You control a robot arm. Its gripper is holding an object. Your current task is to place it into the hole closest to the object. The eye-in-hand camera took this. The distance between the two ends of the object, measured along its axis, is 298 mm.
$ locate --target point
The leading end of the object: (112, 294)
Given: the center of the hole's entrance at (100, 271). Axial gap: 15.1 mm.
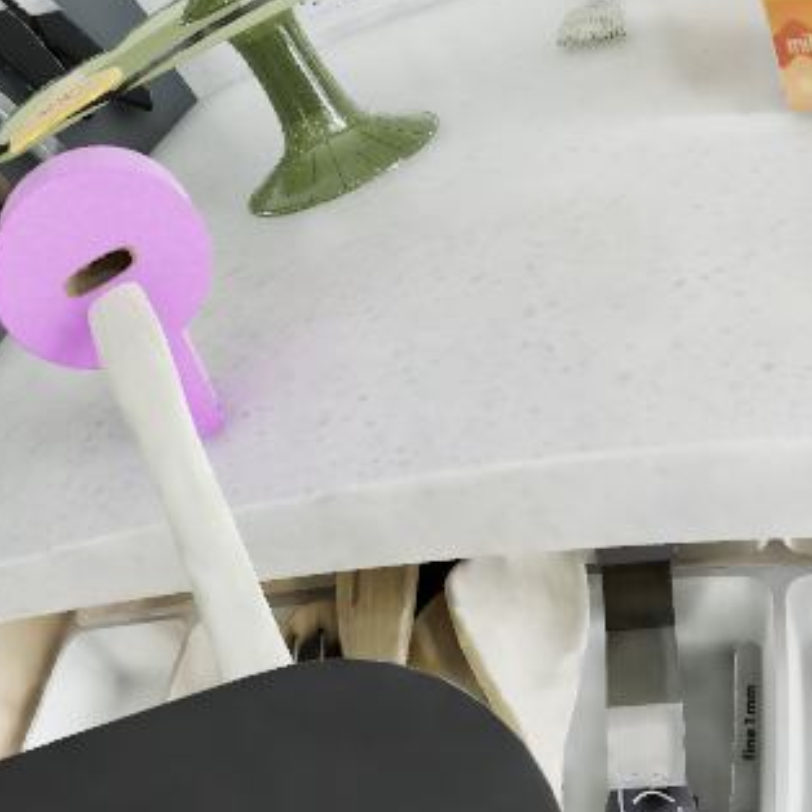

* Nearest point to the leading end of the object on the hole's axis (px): (102, 285)
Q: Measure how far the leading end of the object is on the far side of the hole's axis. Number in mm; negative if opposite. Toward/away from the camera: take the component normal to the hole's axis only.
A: 3.6
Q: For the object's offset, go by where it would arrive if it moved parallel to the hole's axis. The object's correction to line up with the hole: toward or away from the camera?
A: Toward
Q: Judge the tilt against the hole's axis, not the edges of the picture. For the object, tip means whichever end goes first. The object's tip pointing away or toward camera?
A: toward
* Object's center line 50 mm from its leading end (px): (146, 388)
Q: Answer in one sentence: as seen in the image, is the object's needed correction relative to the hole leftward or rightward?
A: Its needed correction is leftward.
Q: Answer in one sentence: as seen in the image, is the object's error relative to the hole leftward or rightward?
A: Its error is rightward.
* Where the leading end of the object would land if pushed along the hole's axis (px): (109, 280)
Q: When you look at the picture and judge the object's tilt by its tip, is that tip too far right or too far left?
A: The tip is too far left.
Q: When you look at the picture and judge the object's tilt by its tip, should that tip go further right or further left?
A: The tip should go further right.
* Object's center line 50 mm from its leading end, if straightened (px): (123, 354)
